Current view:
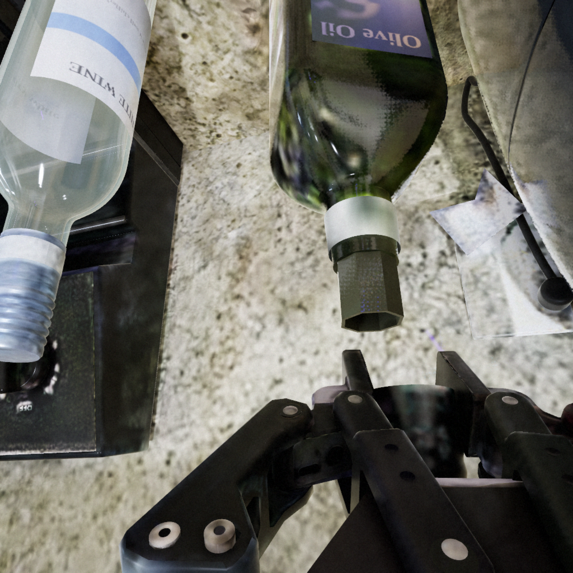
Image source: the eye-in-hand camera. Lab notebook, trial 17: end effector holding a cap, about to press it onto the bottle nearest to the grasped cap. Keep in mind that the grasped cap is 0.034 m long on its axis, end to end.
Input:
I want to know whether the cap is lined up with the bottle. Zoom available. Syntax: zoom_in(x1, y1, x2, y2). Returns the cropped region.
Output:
zoom_in(280, 300, 490, 510)
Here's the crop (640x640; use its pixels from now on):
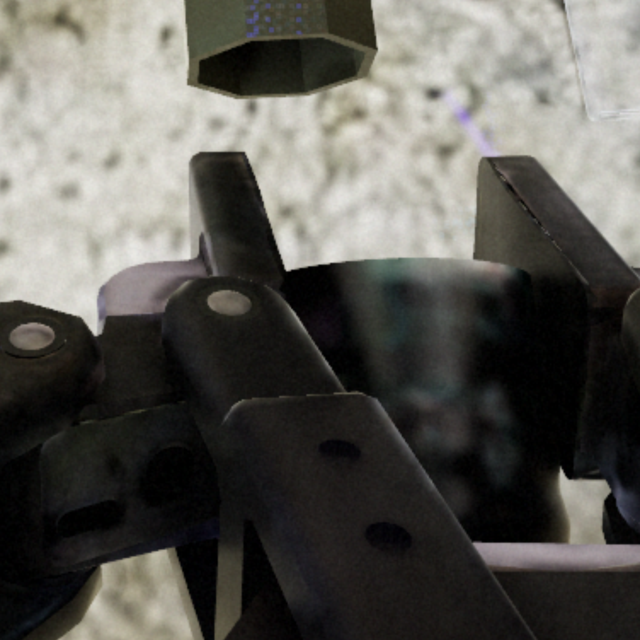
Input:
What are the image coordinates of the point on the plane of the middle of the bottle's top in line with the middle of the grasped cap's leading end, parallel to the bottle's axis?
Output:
(357, 43)
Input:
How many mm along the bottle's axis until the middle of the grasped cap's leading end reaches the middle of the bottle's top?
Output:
29.8 mm
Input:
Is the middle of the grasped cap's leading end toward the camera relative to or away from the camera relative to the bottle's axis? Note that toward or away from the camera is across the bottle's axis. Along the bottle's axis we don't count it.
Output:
toward
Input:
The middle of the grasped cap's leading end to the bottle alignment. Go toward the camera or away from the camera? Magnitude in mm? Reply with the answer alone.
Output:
away, 6.4 mm
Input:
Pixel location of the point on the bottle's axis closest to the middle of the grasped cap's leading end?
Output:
(304, 300)
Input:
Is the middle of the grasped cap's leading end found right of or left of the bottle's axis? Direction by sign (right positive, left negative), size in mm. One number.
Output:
10.0
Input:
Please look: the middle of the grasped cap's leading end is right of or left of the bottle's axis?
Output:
right
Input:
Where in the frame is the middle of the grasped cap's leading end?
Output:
(389, 286)
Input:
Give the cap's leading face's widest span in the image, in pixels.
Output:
277 px
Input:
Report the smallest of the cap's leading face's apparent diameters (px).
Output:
52 px
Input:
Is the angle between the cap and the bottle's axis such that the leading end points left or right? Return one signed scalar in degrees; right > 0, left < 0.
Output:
1
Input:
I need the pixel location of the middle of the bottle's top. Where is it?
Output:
(279, 68)
